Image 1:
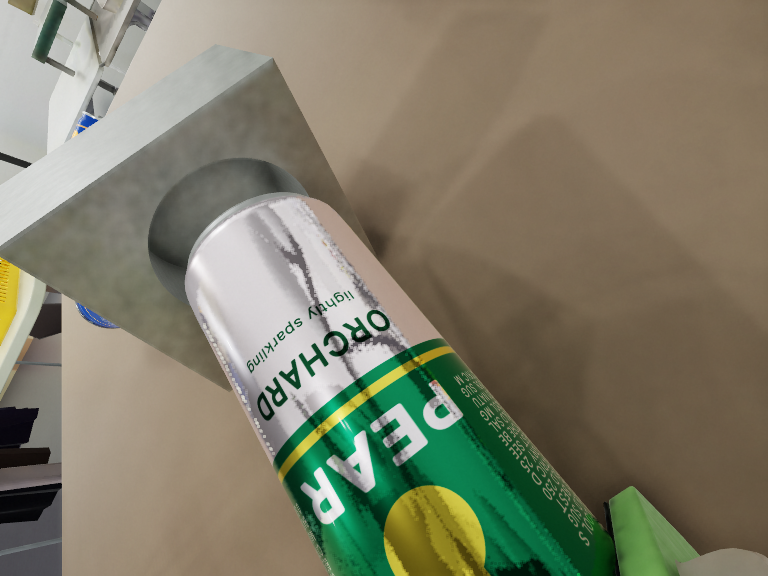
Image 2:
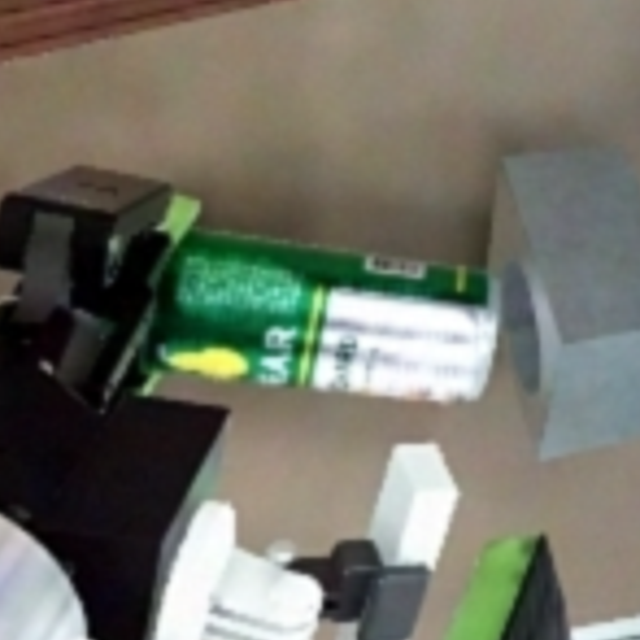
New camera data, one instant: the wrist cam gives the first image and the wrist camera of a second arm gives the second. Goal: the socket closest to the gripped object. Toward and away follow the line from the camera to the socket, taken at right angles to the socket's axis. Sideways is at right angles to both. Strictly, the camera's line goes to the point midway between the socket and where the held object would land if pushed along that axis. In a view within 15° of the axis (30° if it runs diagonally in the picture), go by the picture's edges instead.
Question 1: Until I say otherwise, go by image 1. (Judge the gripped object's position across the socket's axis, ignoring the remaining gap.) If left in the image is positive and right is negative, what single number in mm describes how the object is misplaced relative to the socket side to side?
-2.7 mm
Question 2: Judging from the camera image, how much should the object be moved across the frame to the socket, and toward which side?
2.7 mm toward the left
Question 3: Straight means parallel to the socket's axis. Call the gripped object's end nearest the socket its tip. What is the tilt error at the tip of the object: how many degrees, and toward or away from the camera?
17° toward the camera
